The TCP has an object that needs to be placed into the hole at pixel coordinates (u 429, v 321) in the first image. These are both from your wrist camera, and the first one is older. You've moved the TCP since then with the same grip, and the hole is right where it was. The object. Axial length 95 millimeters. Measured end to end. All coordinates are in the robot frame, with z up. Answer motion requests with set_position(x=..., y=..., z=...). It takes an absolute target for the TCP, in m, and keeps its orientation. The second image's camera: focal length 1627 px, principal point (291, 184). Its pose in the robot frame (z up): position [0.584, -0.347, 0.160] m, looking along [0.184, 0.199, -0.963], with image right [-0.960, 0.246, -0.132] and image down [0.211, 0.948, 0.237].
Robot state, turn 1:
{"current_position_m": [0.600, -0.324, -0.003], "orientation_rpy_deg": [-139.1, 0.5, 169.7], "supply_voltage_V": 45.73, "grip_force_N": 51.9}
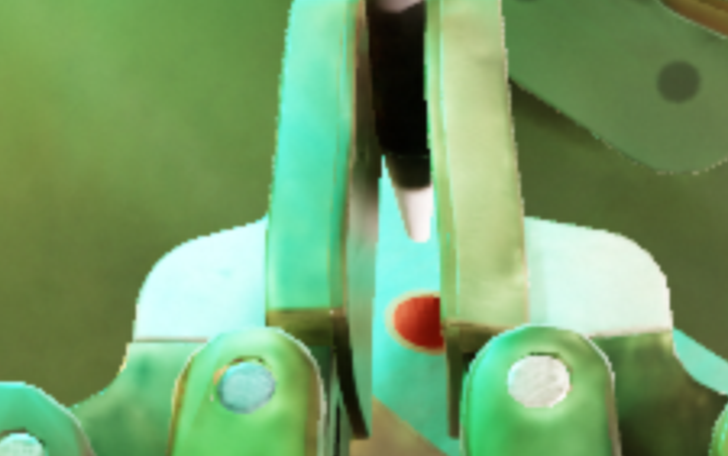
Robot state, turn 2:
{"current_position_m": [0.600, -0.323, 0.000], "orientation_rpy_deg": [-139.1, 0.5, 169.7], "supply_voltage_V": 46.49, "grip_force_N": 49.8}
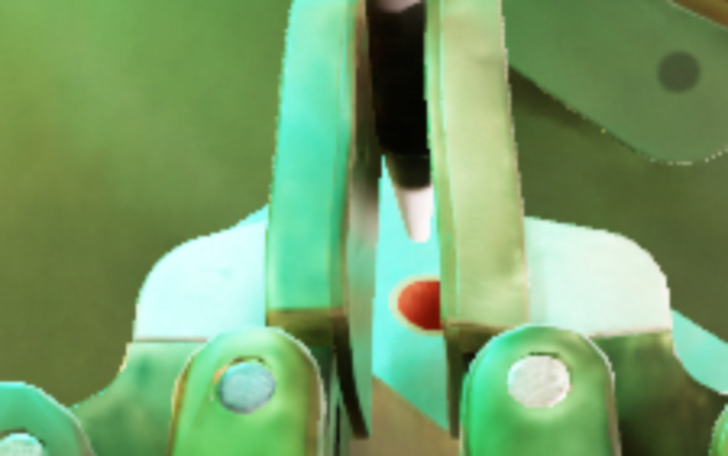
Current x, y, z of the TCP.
[0.600, -0.323, 0.000]

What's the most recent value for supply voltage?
46.49 V
